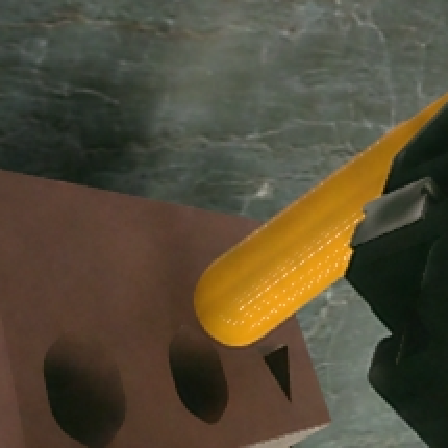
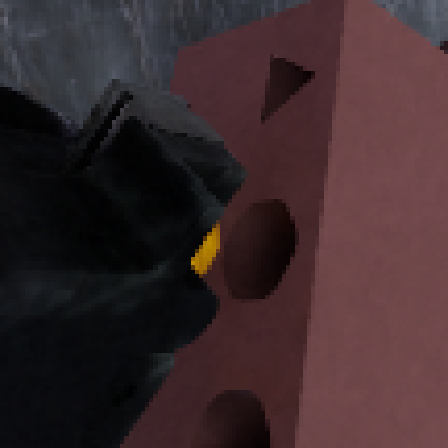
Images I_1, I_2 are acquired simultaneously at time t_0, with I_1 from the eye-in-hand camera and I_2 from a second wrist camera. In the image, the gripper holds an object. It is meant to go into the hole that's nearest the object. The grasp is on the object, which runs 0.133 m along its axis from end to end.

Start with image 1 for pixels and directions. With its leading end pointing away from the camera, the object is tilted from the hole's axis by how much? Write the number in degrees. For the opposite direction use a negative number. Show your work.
If it were straight, the object would be seen about 63° from end-on
It's seen about 70° from end-on
Its back end leans 70 - 63 = 7° away from the camera, so its leading end points toward the camera
Answer: -7

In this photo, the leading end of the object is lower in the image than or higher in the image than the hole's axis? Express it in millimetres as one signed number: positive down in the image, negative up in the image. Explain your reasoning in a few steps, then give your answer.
Leading end at [206, 322], hole at [199, 373]
Gap along the axis ≈ 4.9 mm
Pushed straight in, it lands at [183, 334]
Its miss has a component of 42.1 px up in the image
Scale that way ≈ 5.53 px/mm
Offset = 42.1 / 5.53 = 7.6 mm
Answer: -7.6
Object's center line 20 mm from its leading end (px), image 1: [295, 255]
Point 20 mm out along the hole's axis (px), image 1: [292, 321]
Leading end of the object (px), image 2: [207, 253]
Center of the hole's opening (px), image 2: [258, 249]
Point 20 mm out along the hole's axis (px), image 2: [171, 210]
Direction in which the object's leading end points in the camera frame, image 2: [0.81, 0.47, 0.36]
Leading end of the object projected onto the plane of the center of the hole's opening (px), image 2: [227, 262]
